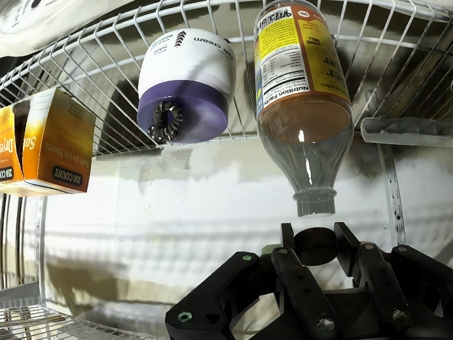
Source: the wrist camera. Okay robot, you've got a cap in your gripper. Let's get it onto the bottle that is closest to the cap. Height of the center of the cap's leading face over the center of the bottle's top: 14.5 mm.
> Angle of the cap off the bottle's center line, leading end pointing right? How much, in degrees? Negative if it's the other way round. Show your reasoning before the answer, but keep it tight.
Leading end at (314, 240)
10 mm back along its center line: (316, 252)
If it were straight, that would be at (315, 254)
The difference has a component of 1.1 px right
At about 1.52 px/mm, that's 1.1 / 1.52 = 0.7 mm
Its rear end leans asin(0.7 / 10) = 4° that way, so its leading end points left
=> -4

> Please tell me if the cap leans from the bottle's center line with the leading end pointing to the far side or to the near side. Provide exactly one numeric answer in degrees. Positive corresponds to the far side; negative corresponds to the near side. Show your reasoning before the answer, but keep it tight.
If it were straight, the cap would be seen about 88° from end-on
It's seen about 58° from end-on
Its rear end leans 88 - 58 = 30° to the near side, so its leading end points to the far side
=> +30

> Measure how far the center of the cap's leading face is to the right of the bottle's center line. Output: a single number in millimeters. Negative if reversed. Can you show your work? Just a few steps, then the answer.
Leading end at (314, 240), bottle at (316, 216)
Gap along the axis ≈ 14.5 mm
Pushed straight on, it lands at (312, 218)
Its miss has a component of 3.9 px left
Scale that way ≈ 1.51 px/mm
Offset = 3.9 / 1.51 = 2.6 mm
=> -2.6

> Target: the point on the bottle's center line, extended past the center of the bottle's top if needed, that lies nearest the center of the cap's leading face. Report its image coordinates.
(318, 239)
